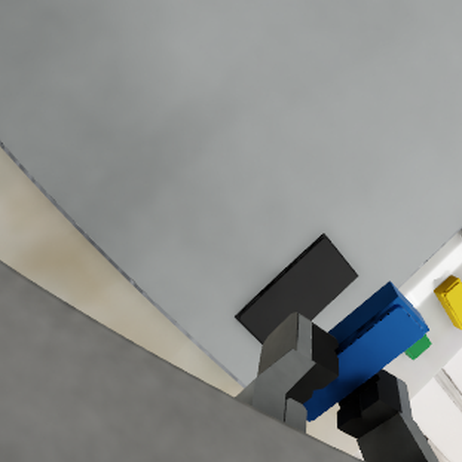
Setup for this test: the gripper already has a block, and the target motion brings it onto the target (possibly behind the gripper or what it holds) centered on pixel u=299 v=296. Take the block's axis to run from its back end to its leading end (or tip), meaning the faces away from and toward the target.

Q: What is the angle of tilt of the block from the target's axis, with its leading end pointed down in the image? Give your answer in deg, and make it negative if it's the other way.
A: -13.1

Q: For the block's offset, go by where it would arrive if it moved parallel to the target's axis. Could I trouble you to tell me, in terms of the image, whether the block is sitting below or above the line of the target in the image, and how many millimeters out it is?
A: Above, 10.9 mm

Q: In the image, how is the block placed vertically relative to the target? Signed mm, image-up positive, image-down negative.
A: +10.9 mm

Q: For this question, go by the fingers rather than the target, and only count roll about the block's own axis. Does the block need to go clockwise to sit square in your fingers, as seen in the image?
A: No

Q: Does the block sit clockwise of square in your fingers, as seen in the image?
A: Yes

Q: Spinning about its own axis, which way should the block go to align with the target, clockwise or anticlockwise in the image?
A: It should go clockwise.

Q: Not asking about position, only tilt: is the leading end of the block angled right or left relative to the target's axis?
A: right

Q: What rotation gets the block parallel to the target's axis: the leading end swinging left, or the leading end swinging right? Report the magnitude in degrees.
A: left, 12.4°
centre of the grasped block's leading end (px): (345, 346)
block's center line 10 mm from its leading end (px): (350, 365)
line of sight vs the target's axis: 22.3°
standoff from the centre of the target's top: 99.8 mm
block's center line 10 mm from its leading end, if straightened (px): (358, 358)
